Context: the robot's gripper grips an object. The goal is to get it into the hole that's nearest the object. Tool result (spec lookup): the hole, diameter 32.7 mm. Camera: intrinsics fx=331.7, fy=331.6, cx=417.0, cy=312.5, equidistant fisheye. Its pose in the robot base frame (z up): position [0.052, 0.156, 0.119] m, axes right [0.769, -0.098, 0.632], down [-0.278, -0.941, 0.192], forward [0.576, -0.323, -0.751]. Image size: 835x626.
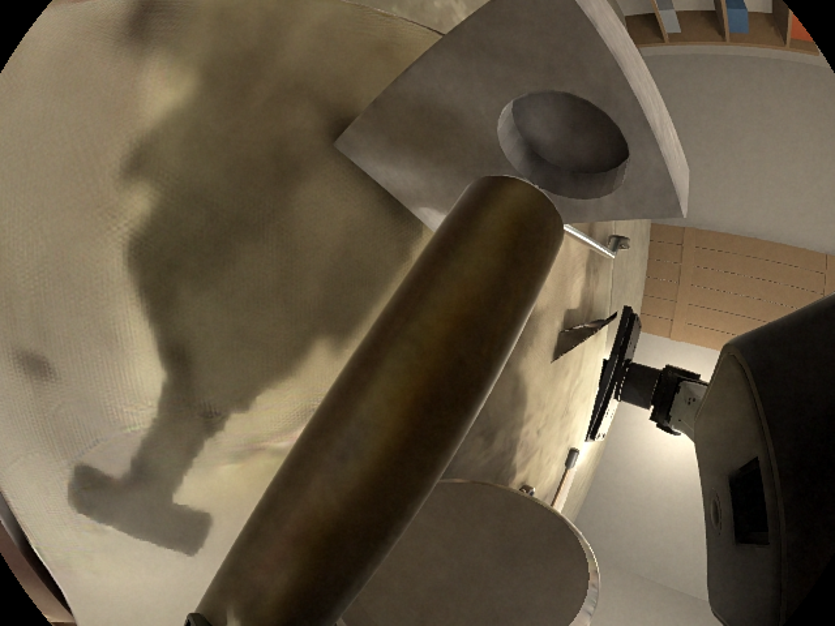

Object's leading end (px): (516, 212)
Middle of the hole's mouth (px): (561, 150)
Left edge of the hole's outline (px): (497, 121)
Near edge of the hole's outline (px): (585, 99)
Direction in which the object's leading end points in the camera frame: [0.52, -0.81, 0.29]
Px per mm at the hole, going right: 4.3
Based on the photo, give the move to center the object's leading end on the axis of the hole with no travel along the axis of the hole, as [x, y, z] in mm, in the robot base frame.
[-7.6, 8.0, 14.5]
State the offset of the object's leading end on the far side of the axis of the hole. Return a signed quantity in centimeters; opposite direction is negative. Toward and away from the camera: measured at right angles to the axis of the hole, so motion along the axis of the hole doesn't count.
1.78
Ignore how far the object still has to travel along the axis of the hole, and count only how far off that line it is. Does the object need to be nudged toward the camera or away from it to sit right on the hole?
Toward it
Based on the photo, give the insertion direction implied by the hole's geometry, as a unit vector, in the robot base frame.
[0.73, 0.69, 0.00]
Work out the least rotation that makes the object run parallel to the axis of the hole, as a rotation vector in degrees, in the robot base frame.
[2, -2, 6]
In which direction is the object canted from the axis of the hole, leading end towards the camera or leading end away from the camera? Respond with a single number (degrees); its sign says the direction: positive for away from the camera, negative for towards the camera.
6.1
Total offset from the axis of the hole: 1.82 cm
